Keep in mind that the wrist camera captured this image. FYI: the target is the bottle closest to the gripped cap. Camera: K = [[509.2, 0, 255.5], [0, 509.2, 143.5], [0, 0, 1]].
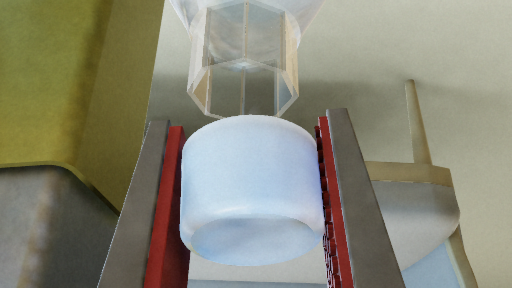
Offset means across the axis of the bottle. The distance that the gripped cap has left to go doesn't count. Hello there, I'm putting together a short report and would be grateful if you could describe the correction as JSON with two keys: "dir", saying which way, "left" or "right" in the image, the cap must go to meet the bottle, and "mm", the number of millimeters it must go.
{"dir": "left", "mm": 2.2}
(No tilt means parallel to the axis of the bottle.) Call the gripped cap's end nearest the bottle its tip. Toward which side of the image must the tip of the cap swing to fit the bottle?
Right
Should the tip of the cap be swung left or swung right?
It should be swung right.
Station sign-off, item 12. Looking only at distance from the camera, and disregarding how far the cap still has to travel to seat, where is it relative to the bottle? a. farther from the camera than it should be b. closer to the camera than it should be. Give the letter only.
a
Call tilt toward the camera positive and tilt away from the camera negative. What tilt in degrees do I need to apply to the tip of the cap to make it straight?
+4°
